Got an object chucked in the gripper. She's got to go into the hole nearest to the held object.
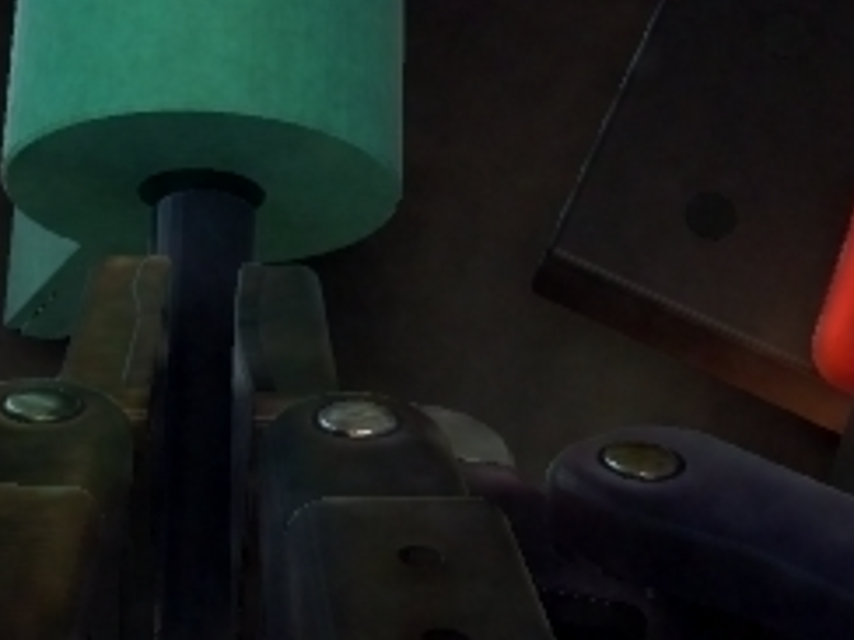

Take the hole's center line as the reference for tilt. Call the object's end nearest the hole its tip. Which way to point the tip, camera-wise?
Toward the camera.
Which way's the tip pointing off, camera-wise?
Away from the camera.
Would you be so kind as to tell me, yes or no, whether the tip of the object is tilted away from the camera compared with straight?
Yes
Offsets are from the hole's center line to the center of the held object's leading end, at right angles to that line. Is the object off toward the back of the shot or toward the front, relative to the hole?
Toward the front
